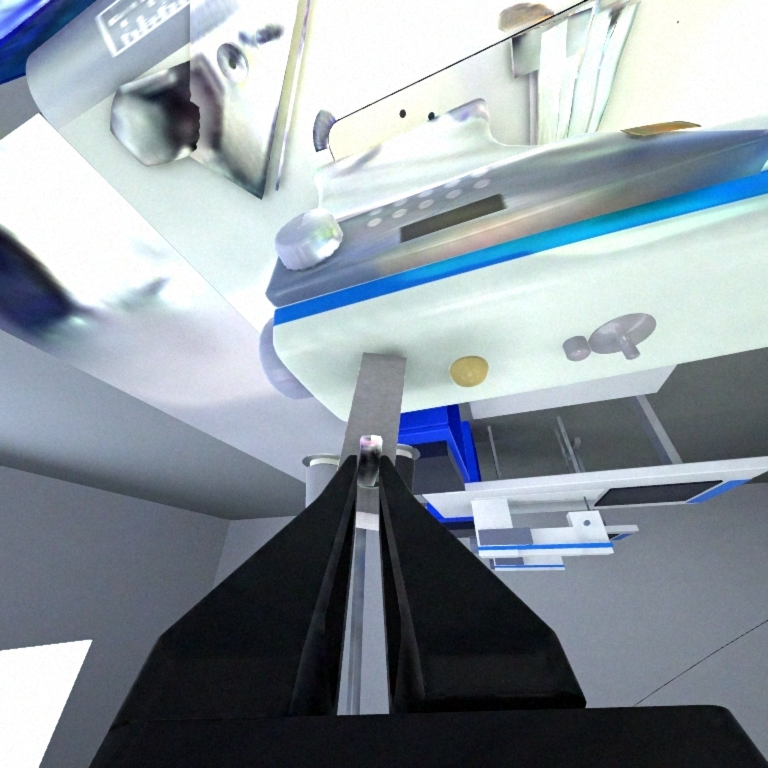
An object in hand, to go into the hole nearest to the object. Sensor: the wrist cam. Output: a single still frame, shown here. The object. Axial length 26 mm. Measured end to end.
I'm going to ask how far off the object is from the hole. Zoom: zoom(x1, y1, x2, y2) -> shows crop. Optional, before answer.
zoom(310, 420, 430, 540)
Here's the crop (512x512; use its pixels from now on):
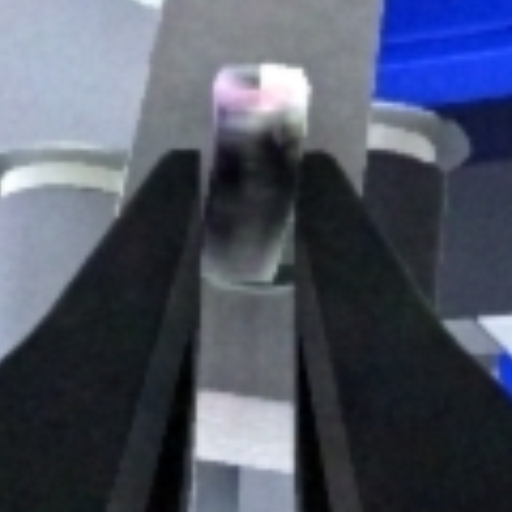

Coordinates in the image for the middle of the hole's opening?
[264, 252]

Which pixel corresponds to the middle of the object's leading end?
[237, 261]

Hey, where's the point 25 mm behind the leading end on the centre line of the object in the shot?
[260, 95]

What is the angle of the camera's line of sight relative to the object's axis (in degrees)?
31 degrees

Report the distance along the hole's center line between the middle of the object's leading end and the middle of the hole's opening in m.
0.016 m

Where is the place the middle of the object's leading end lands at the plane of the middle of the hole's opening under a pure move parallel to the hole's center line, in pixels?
[234, 305]

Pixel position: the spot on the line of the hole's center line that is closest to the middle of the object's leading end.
[270, 203]

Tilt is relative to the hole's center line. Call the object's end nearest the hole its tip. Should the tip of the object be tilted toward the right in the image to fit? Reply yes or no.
yes

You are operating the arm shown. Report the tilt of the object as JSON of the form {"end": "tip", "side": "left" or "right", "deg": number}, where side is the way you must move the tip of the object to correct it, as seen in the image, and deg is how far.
{"end": "tip", "side": "right", "deg": 2}

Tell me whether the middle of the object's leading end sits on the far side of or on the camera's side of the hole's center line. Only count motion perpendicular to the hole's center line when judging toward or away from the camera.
camera's side

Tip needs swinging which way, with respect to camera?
Away from the camera.

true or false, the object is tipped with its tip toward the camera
true
